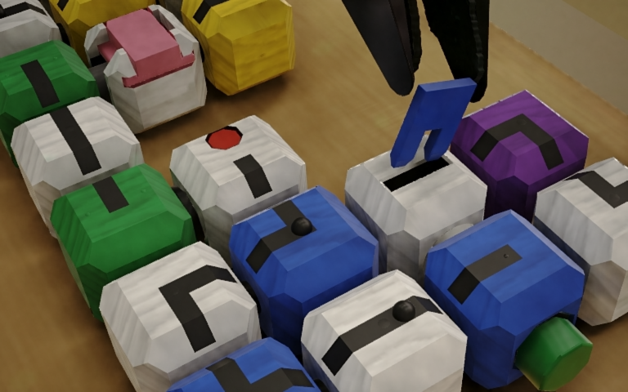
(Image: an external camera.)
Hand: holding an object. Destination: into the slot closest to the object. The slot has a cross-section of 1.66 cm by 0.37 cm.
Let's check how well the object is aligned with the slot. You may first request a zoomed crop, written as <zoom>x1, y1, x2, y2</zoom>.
<zoom>330, 50, 510, 230</zoom>
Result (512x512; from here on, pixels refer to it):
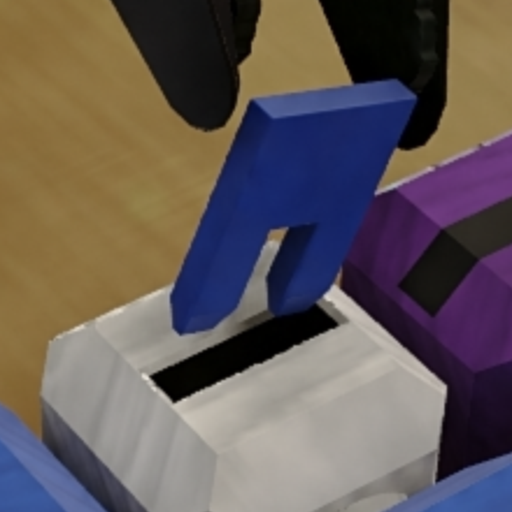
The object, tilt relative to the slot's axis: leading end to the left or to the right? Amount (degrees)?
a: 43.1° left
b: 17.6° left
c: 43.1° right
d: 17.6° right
b
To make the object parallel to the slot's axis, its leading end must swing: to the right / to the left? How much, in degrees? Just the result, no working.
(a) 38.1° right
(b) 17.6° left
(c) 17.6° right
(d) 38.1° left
c
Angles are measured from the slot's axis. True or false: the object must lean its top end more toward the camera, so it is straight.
True
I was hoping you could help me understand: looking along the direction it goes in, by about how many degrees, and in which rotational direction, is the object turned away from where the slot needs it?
2.0° counterclockwise
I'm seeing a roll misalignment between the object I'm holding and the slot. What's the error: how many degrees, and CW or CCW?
2.0° CCW
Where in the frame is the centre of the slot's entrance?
(245, 345)
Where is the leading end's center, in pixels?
(239, 320)
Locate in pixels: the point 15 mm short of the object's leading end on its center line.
(303, 173)
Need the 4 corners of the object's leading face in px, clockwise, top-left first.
(163, 326), (298, 299), (313, 314), (178, 342)
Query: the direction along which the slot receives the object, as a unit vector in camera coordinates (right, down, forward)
[0.05, 0.71, 0.71]
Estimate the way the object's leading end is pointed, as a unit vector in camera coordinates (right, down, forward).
[-0.27, 0.75, 0.60]
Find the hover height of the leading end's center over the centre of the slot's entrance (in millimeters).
3.2 mm
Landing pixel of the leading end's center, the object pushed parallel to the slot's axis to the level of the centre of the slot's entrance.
(238, 348)
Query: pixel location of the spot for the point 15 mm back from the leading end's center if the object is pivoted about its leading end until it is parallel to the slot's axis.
(245, 180)
